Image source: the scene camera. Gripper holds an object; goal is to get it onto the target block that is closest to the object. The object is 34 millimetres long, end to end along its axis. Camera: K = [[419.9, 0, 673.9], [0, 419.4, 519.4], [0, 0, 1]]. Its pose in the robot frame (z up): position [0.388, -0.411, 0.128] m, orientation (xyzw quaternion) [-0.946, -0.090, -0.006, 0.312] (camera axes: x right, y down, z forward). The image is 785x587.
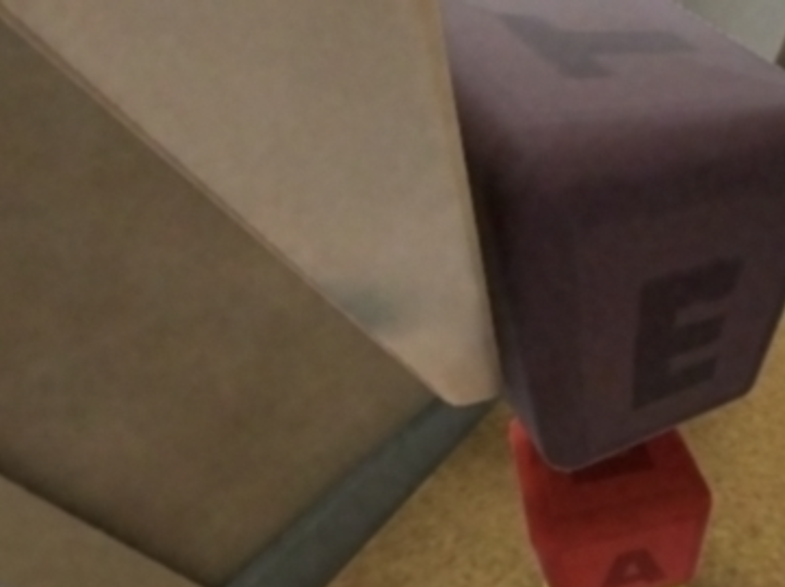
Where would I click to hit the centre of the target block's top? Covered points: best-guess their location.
(605, 452)
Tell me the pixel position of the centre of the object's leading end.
(607, 364)
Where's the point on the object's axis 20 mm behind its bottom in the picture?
(606, 223)
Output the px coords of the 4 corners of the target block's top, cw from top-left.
(509, 413), (658, 389), (714, 495), (533, 538)
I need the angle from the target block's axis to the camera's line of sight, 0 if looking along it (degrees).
45
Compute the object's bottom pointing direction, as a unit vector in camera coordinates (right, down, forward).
[-0.13, 0.48, 0.86]
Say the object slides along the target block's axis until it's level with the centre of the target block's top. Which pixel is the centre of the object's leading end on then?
(613, 454)
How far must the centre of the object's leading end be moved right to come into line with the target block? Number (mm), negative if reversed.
-1
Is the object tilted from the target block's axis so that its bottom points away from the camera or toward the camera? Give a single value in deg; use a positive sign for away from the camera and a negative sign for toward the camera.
7
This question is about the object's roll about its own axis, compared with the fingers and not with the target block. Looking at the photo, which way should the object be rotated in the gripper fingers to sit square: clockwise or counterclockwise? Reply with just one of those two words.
clockwise
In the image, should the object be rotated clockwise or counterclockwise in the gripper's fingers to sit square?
clockwise
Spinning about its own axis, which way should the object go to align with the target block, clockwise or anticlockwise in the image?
It should go clockwise.
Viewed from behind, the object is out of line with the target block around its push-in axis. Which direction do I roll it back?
Clockwise
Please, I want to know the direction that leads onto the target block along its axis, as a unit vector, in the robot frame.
[0.00, 0.00, -1.00]
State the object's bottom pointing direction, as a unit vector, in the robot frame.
[-0.09, 0.11, -0.99]
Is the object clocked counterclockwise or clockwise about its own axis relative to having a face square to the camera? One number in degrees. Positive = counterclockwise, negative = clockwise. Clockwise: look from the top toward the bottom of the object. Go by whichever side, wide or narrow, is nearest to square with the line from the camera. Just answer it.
30
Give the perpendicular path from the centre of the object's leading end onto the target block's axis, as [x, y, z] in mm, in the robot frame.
[-1.6, 0.2, 0.0]
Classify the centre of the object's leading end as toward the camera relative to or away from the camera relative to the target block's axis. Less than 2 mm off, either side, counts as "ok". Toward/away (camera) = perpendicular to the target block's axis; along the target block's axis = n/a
ok
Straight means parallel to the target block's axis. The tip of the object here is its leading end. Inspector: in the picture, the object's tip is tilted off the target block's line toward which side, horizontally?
Left
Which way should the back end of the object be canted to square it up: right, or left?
It should be canted left.
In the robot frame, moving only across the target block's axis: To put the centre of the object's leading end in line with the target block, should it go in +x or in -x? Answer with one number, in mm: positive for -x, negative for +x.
2
